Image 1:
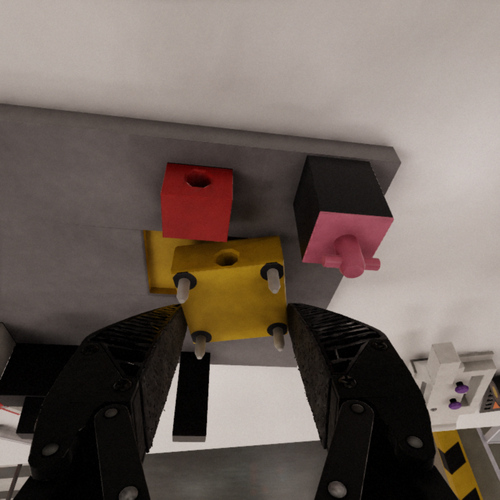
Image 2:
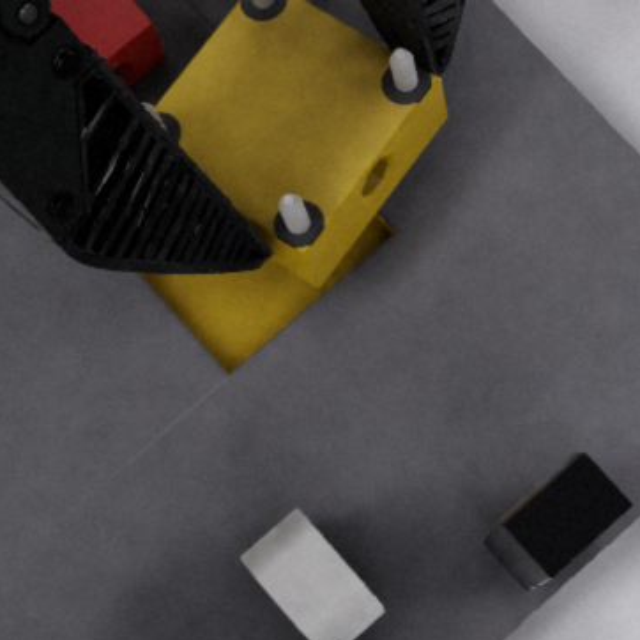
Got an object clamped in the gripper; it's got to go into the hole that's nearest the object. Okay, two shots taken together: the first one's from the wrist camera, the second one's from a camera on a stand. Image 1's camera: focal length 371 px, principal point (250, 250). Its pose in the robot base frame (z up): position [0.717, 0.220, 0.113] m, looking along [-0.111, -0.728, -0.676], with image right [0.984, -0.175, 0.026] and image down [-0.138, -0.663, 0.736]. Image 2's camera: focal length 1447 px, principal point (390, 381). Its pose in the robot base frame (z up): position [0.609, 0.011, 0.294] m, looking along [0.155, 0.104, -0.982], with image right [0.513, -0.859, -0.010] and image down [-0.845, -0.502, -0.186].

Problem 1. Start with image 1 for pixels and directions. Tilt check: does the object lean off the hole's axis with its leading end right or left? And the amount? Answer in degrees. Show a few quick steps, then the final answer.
Leading end at (233, 277)
30 mm back along its center line: (234, 326)
If it were straight, that would be at (233, 333)
The difference has a component of 0.0 px left
At about 2.39 px/mm, that's 0.0 / 2.39 = 0.0 mm
Its rear end leans asin(0.0 / 30) = 0° that way
Final answer: 0 degrees
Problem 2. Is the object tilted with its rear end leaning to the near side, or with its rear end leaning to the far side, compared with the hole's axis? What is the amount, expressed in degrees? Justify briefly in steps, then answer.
If it were straight, the object would be seen about 52° from end-on
It's seen about 42° from end-on
Its rear end leans 52 - 42 = 10° to the near side, so its leading end points to the far side
Final answer: 10 degrees to the near side
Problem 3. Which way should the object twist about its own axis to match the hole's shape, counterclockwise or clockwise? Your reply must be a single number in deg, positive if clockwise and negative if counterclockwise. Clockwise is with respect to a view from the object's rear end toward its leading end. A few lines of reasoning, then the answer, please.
Across its leading end, its midline runs from (186, 282) to (281, 272)
Matched to the hole, that would run from (185, 274) to (280, 280)
So it's rolled about 13° counterclockwise
Final answer: +13
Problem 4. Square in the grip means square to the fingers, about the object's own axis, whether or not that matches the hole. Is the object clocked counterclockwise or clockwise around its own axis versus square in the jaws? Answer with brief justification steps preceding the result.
Across its leading end, its midline runs from (186, 282) to (281, 272)
Square in the fingers, that would run from (185, 278) to (281, 277)
So it's rolled about 7° counterclockwise
Final answer: Counterclockwise
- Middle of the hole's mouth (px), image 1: (195, 269)
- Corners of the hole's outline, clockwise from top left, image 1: (141, 230), (251, 238), (239, 300), (148, 295)
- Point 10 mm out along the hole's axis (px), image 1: (194, 285)
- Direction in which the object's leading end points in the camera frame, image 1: [-0.04, -0.62, 0.79]
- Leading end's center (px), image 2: (298, 151)
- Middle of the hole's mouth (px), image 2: (241, 221)
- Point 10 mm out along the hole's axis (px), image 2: (235, 207)
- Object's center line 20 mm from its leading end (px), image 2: (279, 106)
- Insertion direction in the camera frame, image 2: [0.01, 0.19, 0.98]
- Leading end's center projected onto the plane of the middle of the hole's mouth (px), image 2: (300, 160)
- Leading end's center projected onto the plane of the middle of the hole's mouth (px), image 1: (233, 269)
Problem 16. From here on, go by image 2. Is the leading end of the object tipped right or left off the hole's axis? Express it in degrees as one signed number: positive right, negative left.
+4
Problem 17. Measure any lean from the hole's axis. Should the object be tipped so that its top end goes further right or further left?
right
